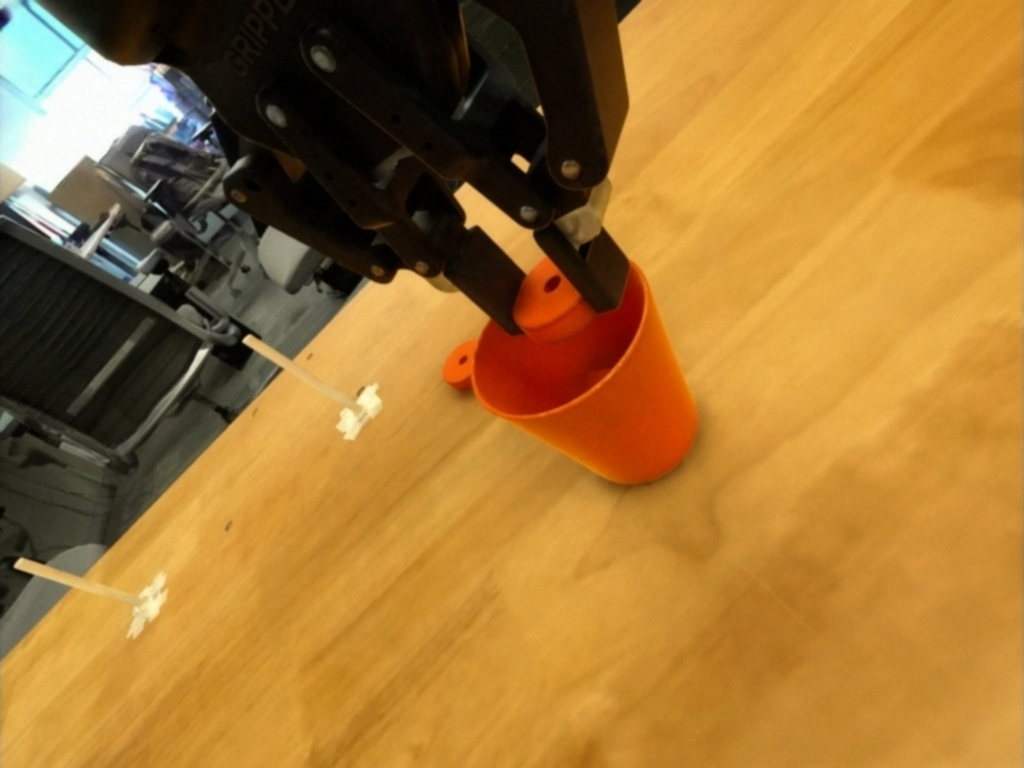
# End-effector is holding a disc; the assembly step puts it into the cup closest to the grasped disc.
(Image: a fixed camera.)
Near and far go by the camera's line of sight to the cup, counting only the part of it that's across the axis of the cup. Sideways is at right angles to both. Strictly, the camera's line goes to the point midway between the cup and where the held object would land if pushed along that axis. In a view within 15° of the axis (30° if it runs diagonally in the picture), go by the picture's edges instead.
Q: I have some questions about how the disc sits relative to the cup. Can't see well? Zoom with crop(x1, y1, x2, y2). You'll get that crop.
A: crop(500, 150, 1020, 670)
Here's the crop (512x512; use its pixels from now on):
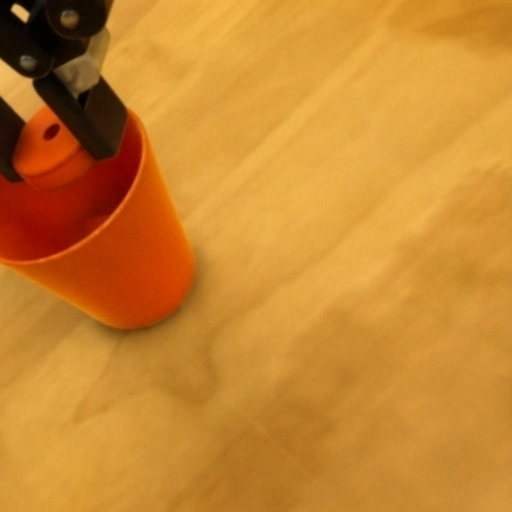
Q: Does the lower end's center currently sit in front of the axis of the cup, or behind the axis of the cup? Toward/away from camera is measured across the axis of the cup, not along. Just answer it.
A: in front
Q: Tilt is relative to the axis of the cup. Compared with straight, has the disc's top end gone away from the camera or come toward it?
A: Away
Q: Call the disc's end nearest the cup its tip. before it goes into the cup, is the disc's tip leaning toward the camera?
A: yes
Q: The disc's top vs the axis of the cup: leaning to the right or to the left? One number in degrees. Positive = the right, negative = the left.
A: -5
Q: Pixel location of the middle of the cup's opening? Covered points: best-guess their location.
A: [50, 176]
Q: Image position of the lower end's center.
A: [68, 149]
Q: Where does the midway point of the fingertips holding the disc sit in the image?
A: [69, 153]
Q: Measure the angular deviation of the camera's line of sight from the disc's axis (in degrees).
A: 56°
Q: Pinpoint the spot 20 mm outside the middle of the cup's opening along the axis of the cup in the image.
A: [22, 144]
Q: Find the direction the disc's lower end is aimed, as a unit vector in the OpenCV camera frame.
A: [0.64, 0.51, 0.58]
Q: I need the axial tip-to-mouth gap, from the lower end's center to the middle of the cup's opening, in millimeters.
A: 11.8 mm
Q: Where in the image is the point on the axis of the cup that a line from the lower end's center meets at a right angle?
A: [34, 158]
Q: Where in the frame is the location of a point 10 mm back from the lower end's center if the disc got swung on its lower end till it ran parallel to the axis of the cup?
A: [54, 131]
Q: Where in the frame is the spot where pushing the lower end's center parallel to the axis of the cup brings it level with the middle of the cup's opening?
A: [84, 169]
